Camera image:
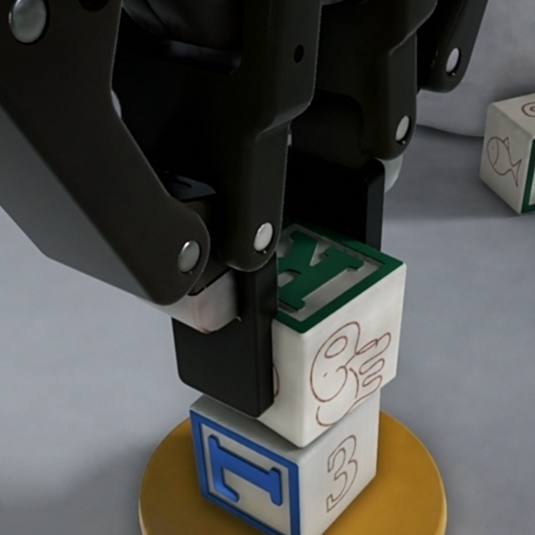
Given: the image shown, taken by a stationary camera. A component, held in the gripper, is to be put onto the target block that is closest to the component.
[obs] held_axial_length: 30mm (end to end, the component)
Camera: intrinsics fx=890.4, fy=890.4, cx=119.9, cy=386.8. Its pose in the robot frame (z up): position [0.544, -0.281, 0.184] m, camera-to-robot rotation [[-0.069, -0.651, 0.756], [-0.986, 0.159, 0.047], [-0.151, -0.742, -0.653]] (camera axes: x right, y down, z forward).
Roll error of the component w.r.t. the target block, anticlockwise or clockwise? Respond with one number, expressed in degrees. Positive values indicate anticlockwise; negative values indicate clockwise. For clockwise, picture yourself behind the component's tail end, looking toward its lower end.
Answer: -7
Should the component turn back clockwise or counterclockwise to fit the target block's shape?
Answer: counterclockwise
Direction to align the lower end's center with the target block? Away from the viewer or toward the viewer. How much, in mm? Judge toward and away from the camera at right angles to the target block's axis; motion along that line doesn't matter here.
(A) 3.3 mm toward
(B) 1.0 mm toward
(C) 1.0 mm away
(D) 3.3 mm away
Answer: A
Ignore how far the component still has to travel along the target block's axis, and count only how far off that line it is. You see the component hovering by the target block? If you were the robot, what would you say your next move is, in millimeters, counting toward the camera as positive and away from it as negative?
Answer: +3.3 mm
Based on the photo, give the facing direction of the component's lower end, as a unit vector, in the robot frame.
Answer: [0.02, 0.02, -1.00]
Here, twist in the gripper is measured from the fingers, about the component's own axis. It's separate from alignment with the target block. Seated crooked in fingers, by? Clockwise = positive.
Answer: +7°
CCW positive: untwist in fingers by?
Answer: +7°
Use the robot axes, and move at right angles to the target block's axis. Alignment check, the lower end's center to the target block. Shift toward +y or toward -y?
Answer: +y
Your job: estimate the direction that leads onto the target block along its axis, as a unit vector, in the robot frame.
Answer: [0.00, 0.00, -1.00]
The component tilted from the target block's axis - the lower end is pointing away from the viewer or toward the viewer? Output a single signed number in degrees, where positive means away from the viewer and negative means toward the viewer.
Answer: +1
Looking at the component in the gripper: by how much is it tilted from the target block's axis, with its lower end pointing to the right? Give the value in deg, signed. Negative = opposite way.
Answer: -1
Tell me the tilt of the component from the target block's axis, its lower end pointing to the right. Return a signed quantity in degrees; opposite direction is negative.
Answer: -1
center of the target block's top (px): (283, 393)
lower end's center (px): (297, 380)
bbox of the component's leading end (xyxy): [199, 319, 397, 452]
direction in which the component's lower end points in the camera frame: [0.13, 0.73, 0.67]
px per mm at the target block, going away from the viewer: 3.1
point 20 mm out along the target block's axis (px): (280, 320)
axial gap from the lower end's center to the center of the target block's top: 0.6 mm
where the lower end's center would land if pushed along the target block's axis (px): (297, 383)
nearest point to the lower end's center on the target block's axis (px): (283, 391)
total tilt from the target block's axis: 2°
